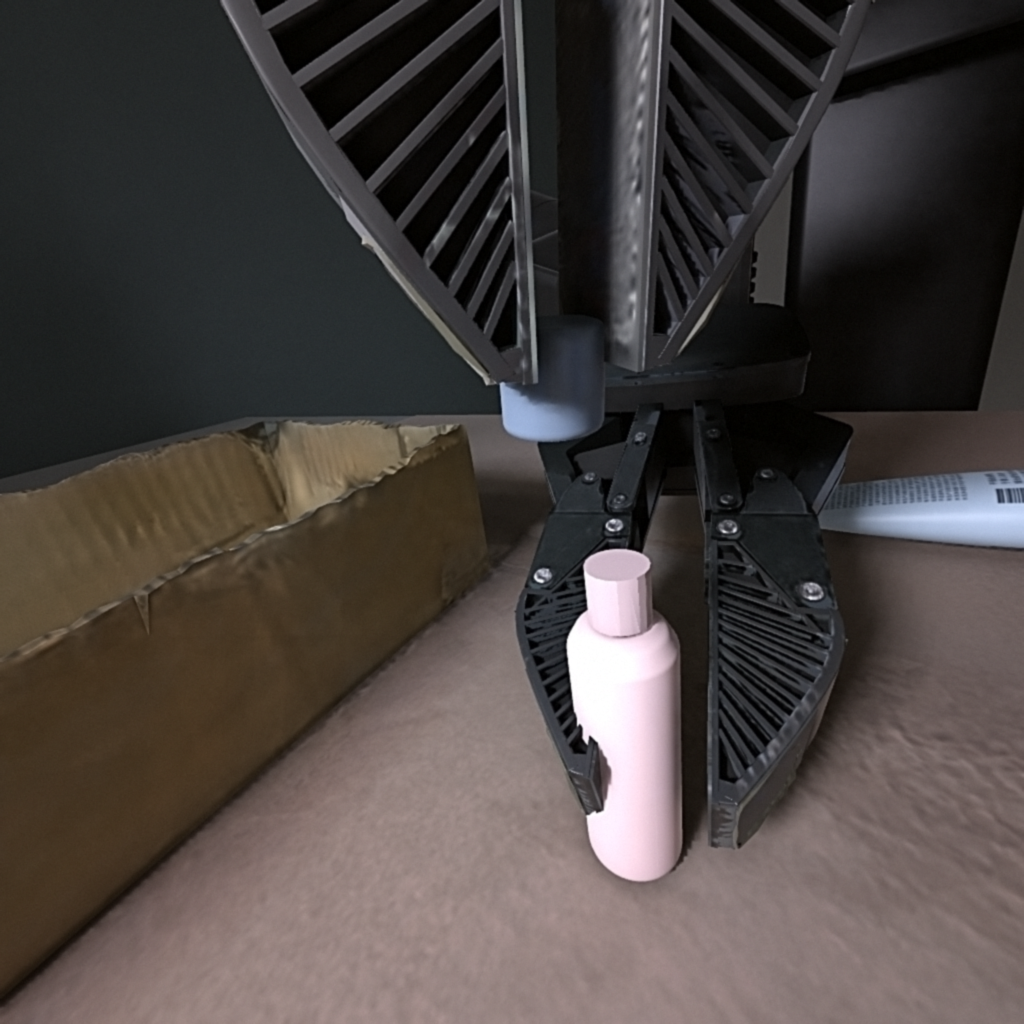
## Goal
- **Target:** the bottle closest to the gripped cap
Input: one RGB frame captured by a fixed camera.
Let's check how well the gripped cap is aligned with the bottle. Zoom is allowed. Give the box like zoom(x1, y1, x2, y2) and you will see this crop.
zoom(350, 200, 800, 650)
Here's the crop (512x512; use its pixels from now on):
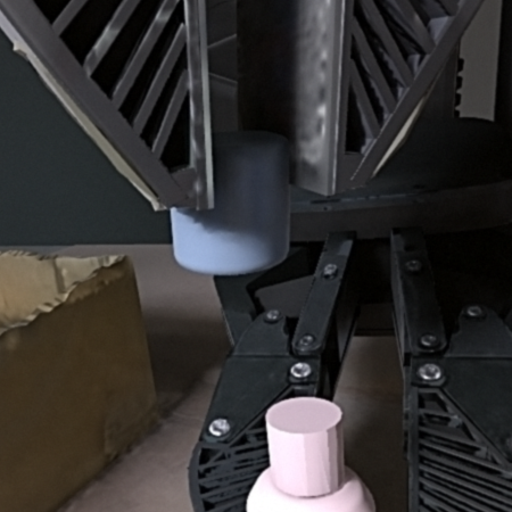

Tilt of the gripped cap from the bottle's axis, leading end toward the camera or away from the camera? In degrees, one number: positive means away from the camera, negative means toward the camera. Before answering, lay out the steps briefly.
If it were straight, the gripped cap would be seen about 77° from end-on
It's seen about 71° from end-on
Its top leans 77 - 71 = 6° toward the camera, so its leading end points away from the camera
So: 6

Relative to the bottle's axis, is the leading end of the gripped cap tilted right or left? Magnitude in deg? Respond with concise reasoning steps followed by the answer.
Leading end at [231, 257]
10 mm back along its center line: [228, 180]
If it were straight, that would be at [223, 180]
The difference has a component of 6.0 px right
At about 7.95 px/mm, that's 6.0 / 7.95 = 0.8 mm
Its top leans asin(0.8 / 10) = 5° that way, so its leading end points left
So: left, 5 degrees

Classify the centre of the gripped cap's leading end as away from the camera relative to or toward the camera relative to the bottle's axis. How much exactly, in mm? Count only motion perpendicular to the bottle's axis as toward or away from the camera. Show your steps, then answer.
Leading end at [231, 257], bottle at [303, 414]
Gap along the axis ≈ 26.2 mm
Pushed straight on, it lands at [249, 426]
Its miss has a component of 9.3 px toward the camera
Scale that way ≈ 3.27 px/mm
Offset = 9.3 / 3.27 = 2.8 mm
So: toward, 2.8 mm

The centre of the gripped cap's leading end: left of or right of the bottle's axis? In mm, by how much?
left, 8.3 mm

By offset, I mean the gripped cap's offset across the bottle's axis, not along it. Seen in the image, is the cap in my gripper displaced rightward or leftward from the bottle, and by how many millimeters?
Leftward, 8.3 mm
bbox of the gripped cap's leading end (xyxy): [174, 239, 288, 277]
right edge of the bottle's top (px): [342, 411]
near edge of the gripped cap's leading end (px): [229, 278]
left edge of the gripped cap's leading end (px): [175, 259]
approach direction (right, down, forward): [0.14, 0.92, 0.37]
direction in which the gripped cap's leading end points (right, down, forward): [0.07, 0.87, 0.48]
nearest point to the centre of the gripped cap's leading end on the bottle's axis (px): [292, 245]
